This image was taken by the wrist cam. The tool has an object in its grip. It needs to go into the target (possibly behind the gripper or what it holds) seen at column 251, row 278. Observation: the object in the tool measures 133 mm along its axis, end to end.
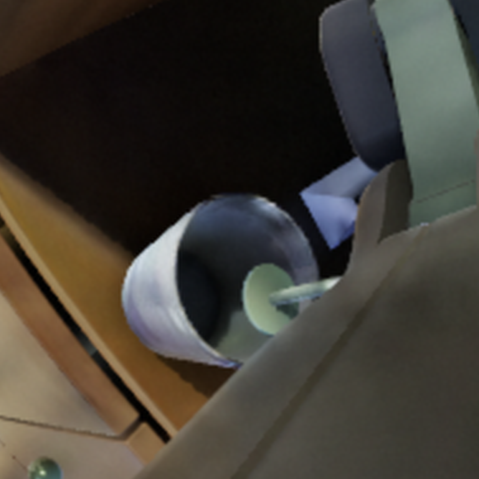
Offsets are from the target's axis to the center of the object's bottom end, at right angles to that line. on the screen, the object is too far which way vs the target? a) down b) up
a
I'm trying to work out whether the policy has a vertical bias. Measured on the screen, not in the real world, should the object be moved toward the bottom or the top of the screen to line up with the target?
Top
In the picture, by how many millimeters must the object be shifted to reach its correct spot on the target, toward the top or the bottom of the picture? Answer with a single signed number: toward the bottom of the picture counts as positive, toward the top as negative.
-9.2 mm
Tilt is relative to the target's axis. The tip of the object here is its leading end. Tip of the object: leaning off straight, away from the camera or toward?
Toward
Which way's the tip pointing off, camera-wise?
Toward the camera.
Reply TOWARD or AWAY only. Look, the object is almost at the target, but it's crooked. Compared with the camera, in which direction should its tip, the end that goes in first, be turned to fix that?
AWAY
